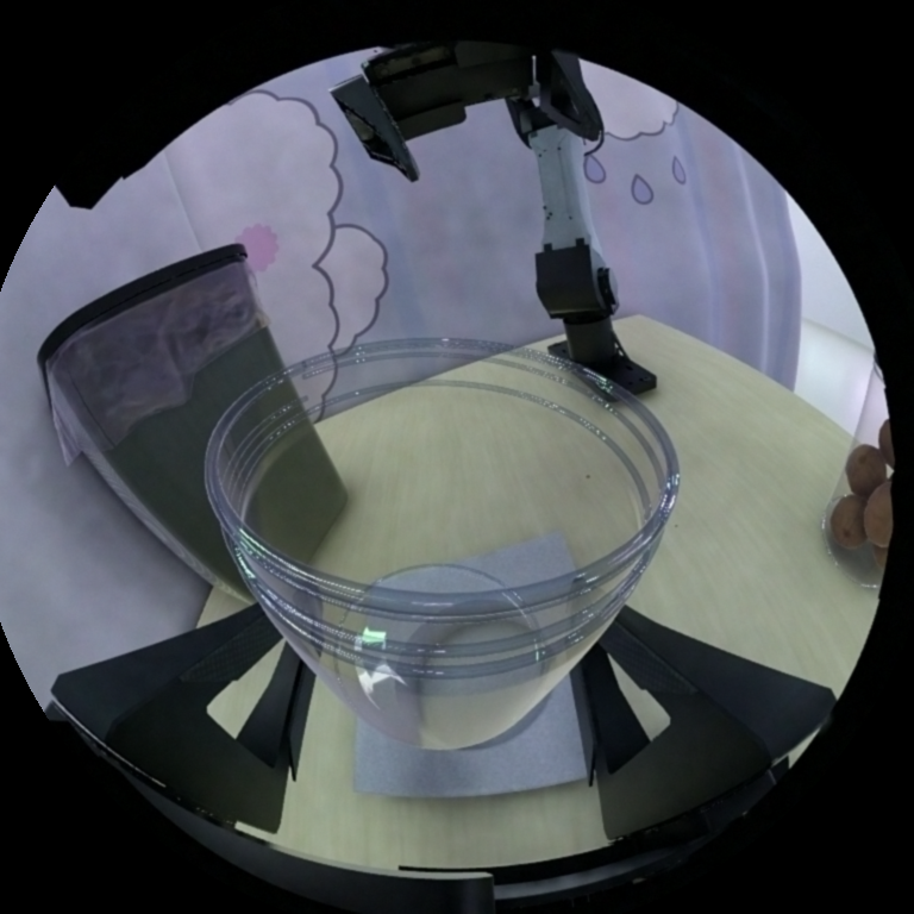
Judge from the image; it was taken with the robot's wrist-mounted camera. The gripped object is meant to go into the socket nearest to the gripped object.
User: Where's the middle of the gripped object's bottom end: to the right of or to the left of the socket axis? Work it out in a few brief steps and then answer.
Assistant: Leading end at (439, 648), socket at (470, 670)
Gap along the axis ≈ 42.6 mm
Pushed straight in, it lands at (472, 678)
Its miss has a component of 2.2 px right
Scale that way ≈ 2.01 px/mm
Offset = 2.2 / 2.01 = 1.1 mm
Final answer: Right

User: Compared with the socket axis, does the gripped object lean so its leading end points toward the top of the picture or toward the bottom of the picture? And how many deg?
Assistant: 1° down

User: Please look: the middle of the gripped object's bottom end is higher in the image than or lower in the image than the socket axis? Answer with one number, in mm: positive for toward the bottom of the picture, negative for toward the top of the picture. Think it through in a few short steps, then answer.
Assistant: Leading end at (439, 648), socket at (470, 670)
Gap along the axis ≈ 42.6 mm
Pushed straight in, it lands at (472, 678)
Its miss has a component of 8.9 px toward the bottom of the picture
Scale that way ≈ 1.86 px/mm
Offset = 8.9 / 1.86 = 4.8 mm
Final answer: 4.8

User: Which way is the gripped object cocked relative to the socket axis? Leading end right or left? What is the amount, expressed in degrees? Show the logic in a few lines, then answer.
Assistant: Leading end at (439, 648)
50 mm back along its center line: (440, 575)
If it were straight, that would be at (371, 579)
The difference has a component of 63.8 px right
At about 3.42 px/mm, that's 63.8 / 3.42 = 18.7 mm
Its rear end leans asin(18.7 / 50) = 22° that way, so its leading end points left
Final answer: 22° left
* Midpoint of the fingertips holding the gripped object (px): (440, 601)
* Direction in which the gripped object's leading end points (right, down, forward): [-0.05, 0.83, 0.56]
